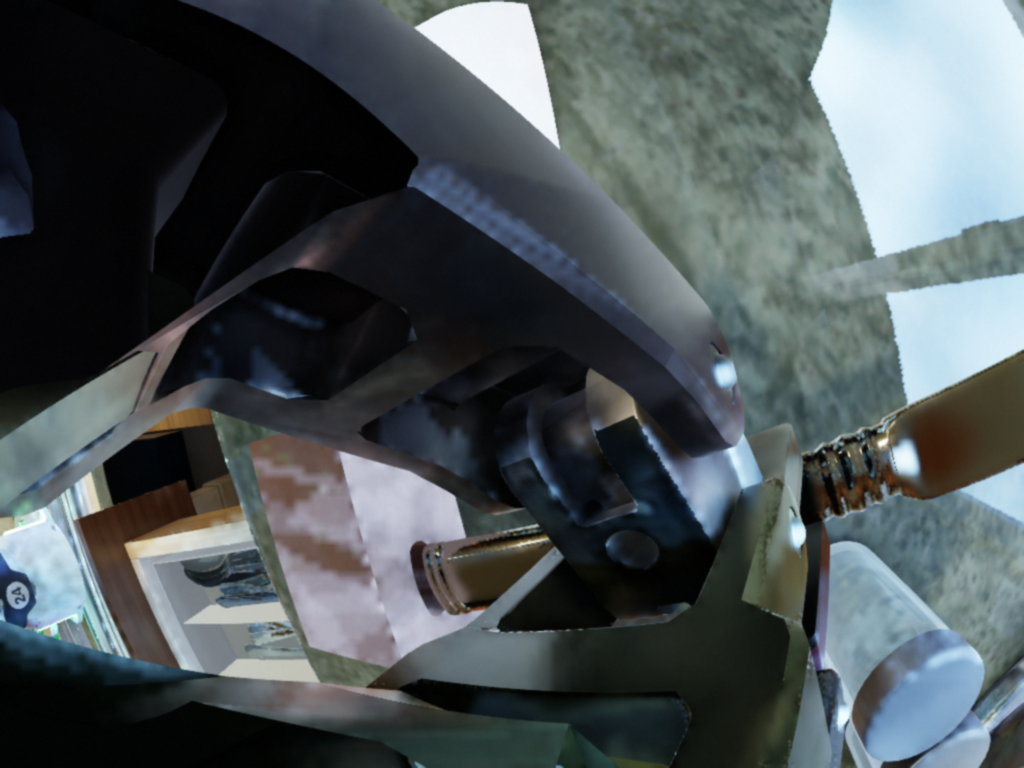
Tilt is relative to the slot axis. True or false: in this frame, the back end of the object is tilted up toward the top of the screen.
True
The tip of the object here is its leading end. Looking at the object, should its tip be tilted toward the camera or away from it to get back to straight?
toward
